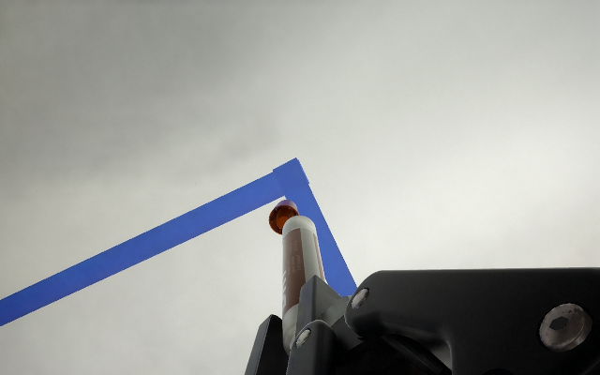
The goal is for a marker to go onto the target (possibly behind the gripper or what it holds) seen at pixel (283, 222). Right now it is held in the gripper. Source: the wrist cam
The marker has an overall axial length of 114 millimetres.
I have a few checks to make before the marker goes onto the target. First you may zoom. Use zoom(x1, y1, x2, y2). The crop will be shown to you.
zoom(250, 180, 350, 280)
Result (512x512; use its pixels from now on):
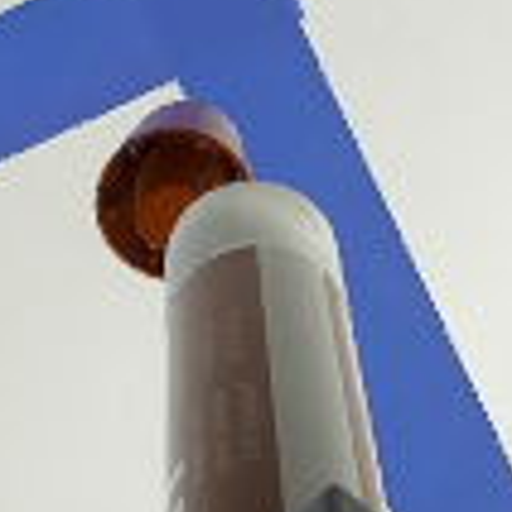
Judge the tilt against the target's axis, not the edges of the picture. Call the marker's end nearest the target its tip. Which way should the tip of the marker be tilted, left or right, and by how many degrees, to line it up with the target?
Right, 4 degrees
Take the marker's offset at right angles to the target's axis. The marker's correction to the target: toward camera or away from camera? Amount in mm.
Away from camera, 4.9 mm.
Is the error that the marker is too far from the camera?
No
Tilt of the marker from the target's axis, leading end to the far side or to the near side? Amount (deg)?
4° to the near side
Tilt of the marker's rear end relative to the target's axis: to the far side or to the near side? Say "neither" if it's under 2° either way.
far side
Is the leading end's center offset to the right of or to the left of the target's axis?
right
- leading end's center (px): (251, 259)
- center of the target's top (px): (172, 218)
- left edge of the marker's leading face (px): (166, 248)
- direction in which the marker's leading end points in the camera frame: [-0.04, -0.29, 0.96]
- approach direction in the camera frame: [0.03, -0.21, 0.98]
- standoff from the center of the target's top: 24.9 mm
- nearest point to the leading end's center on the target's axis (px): (156, 289)
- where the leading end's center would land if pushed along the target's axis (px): (257, 191)
